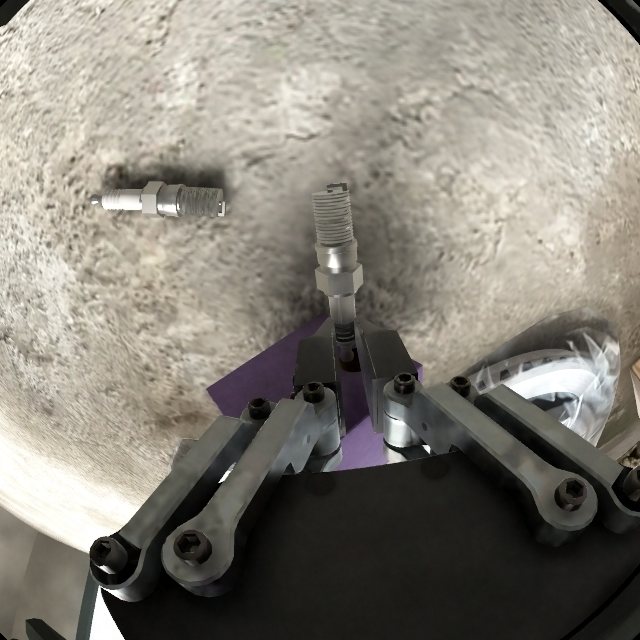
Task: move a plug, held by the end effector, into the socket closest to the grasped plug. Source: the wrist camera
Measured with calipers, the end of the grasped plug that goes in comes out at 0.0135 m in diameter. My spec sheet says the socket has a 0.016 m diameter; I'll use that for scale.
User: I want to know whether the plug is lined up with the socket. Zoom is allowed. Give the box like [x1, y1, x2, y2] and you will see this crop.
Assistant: [270, 230, 430, 390]
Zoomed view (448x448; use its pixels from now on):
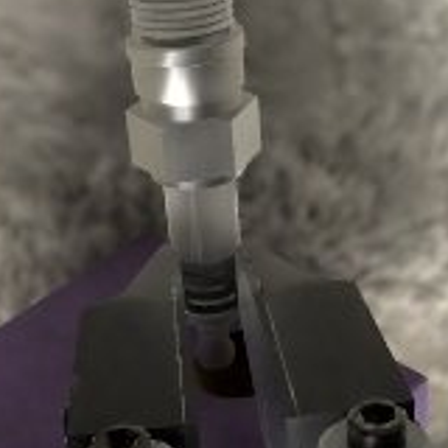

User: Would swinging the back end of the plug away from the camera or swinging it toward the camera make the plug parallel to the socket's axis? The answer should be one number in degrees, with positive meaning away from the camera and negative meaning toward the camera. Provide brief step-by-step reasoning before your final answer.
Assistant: Leading end at [216, 359]
50 mm back along its center line: [187, 62]
If it were straight, that would be at [152, 80]
The difference has a component of 13.8 px away from the camera
At about 2.96 px/mm, that's 13.8 / 2.96 = 4.7 mm
Its back end leans asin(4.7 / 50) = 5° that way, so its leading end points toward the camera
Answer: -5

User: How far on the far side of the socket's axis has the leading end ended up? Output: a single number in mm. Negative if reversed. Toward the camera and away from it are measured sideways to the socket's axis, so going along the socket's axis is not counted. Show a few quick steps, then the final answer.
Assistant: Leading end at [216, 359], socket at [241, 362]
Gap along the axis ≈ 1.4 mm
Pushed straight in, it lands at [217, 365]
Its miss has a component of 2.2 px away from the camera
Scale that way ≈ 4.16 px/mm
Offset = 2.2 / 4.16 = 0.5 mm
Answer: 0.5

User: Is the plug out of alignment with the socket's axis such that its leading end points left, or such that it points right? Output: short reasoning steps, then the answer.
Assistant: Leading end at [216, 359]
50 mm back along its center line: [187, 62]
If it were straight, that would be at [152, 80]
The difference has a component of 38.0 px right
At about 7.52 px/mm, that's 38.0 / 7.52 = 5.1 mm
Its back end leans asin(5.1 / 50) = 6° that way, so its leading end points left
Answer: Left

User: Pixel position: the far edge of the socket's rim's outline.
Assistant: [234, 331]

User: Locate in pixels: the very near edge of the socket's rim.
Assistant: [249, 396]

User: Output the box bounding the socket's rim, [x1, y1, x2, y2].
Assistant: [193, 329, 290, 398]

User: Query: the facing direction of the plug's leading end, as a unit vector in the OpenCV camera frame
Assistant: [0.12, 0.86, 0.49]
